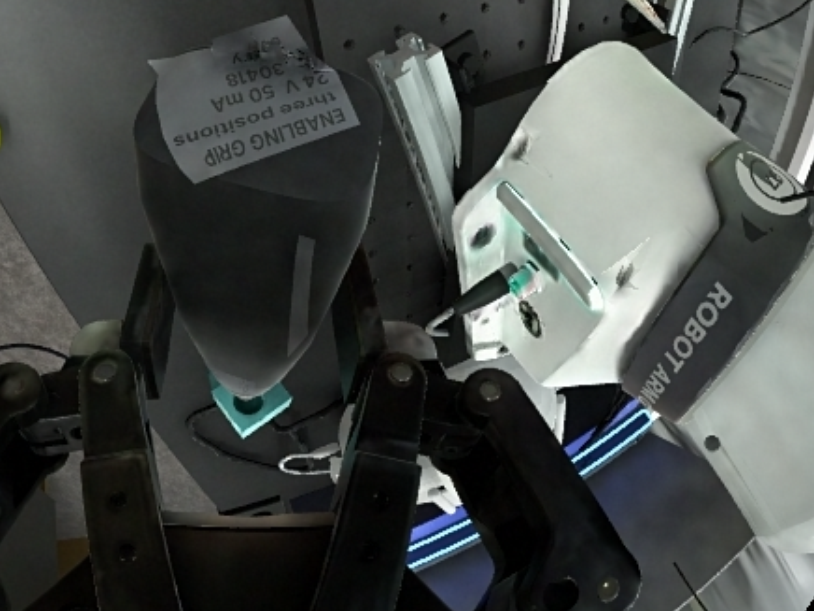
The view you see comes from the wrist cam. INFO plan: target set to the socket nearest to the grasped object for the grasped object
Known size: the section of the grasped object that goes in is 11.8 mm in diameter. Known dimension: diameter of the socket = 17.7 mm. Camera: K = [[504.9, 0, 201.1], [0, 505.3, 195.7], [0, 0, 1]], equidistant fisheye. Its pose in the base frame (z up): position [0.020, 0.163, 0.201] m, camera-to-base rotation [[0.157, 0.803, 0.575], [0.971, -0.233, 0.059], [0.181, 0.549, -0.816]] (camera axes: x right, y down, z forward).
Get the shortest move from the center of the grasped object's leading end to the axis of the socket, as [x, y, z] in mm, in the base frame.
[1.0, 0.7, 2.7]

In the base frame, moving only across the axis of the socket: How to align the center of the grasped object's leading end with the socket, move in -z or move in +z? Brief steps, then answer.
Move right ≈ 1.3 mm, along [0.08, 0.97, 0.21]
Move down in the image ≈ 2.7 mm, along [0.35, -0.23, 0.91]
z: 1.3 × 0.21 + 2.7 × 0.91 = 2.7 mm
=> +z

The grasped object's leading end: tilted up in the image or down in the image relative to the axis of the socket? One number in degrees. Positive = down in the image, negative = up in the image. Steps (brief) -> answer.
Leading end at (245, 391)
50 mm back along its center line: (247, 368)
If it were straight, that would be at (245, 370)
The difference has a component of 2.3 px up in the image
At about 2.14 px/mm, that's 2.3 / 2.14 = 1.1 mm
Its back end leans asin(1.1 / 50) = 1° that way, so its leading end points down in the image
=> 1

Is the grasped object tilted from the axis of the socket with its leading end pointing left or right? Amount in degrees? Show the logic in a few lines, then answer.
Leading end at (245, 391)
50 mm back along its center line: (247, 368)
If it were straight, that would be at (245, 370)
The difference has a component of 1.8 px right
At about 2.24 px/mm, that's 1.8 / 2.24 = 0.8 mm
Its back end leans asin(0.8 / 50) = 1° that way, so its leading end points left
=> 1 degree left

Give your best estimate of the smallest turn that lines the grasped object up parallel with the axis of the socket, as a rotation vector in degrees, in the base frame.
[0, 1, 1]

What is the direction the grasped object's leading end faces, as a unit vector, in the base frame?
[0.94, -0.02, -0.35]

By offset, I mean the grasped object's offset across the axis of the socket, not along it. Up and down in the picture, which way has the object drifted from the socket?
Up

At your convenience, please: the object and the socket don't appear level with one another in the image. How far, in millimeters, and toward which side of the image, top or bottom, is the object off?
Toward the top, 2.7 mm
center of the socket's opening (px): (248, 399)
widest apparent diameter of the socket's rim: 32 px
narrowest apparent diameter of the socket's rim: 30 px
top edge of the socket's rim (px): (247, 384)
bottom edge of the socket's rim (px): (248, 415)
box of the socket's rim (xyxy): [232, 384, 264, 414]
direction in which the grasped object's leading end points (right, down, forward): [0.06, 0.57, 0.82]
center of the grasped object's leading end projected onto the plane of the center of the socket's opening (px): (245, 395)
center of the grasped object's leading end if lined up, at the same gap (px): (248, 396)
